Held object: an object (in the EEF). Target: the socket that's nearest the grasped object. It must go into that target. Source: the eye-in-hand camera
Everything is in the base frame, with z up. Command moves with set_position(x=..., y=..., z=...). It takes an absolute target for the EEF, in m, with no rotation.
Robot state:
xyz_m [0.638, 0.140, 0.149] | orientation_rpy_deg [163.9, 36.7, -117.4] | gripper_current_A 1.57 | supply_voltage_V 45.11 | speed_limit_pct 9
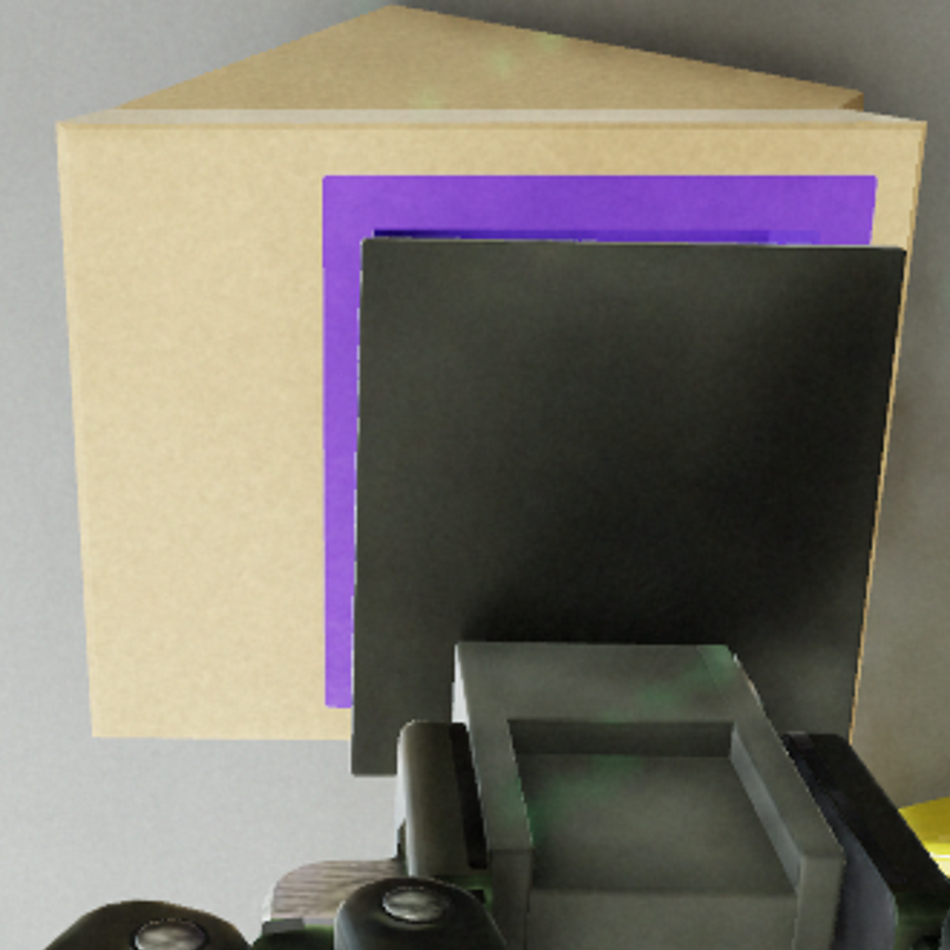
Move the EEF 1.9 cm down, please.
set_position(x=0.638, y=0.140, z=0.130)
